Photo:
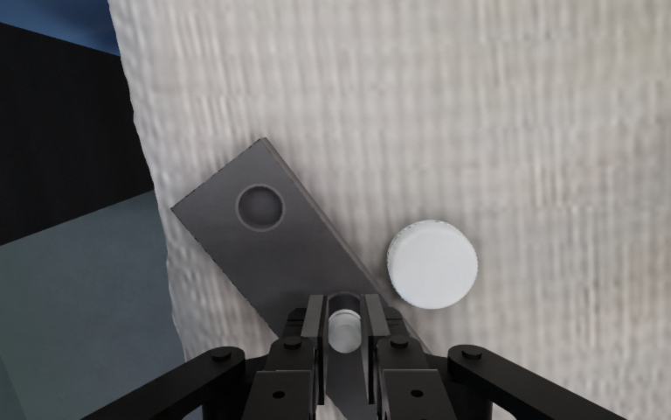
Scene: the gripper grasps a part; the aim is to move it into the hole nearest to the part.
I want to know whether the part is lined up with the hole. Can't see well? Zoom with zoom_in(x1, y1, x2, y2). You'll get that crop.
zoom_in(310, 260, 410, 360)
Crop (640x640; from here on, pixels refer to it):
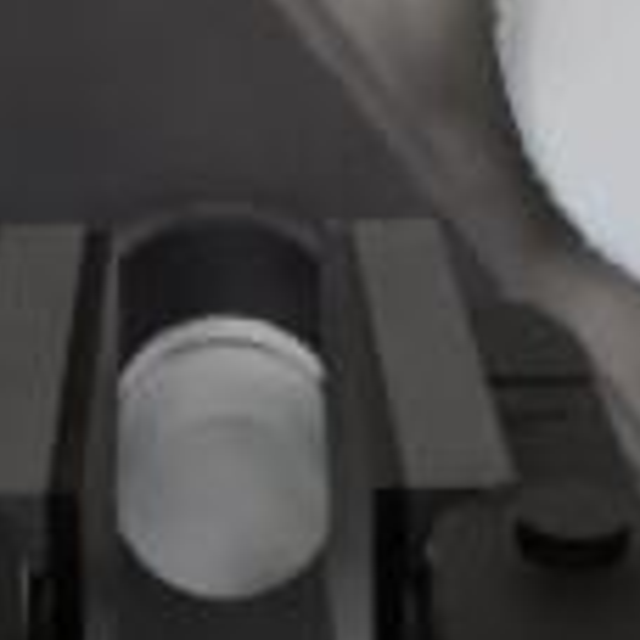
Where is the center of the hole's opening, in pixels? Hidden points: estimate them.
(217, 343)
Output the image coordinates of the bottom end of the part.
(224, 420)
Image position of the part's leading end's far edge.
(225, 523)
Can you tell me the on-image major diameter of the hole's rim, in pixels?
270 px
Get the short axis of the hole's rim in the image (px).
243 px
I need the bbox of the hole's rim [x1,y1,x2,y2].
[82, 219, 352, 463]
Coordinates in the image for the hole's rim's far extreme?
(218, 466)
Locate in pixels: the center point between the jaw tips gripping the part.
(222, 431)
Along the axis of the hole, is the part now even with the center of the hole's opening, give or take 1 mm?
no
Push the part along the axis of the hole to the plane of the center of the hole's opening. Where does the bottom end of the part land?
(224, 305)
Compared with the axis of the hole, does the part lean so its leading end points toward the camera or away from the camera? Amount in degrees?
0°
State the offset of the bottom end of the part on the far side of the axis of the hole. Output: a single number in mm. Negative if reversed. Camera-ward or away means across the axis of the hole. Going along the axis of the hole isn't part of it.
-3
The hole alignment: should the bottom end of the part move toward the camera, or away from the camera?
away
